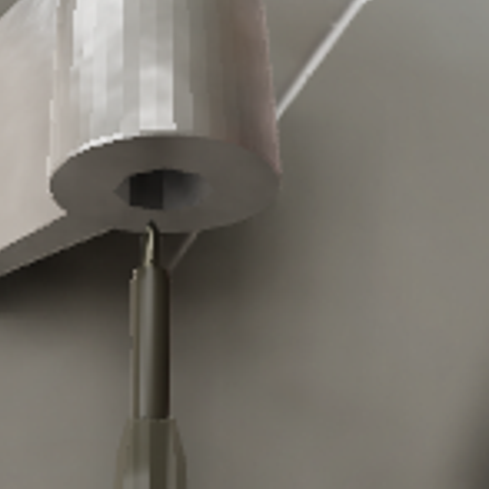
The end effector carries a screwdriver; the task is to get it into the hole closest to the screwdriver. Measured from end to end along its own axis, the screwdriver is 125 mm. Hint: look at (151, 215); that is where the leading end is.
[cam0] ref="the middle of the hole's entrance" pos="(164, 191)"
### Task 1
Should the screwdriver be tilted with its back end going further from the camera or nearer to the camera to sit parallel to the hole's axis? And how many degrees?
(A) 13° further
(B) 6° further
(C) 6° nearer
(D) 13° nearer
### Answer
D
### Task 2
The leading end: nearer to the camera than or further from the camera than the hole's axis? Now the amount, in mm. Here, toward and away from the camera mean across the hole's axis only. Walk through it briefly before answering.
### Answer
Leading end at (151, 215), hole at (164, 191)
Gap along the axis ≈ 0.3 mm
Pushed straight in, it lands at (151, 213)
Its miss has a component of 22.5 px further from the camera
Scale that way ≈ 2.87 px/mm
Offset = 22.5 / 2.87 = 7.8 mm
=> 7.8 mm further
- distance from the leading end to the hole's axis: 8.1 mm
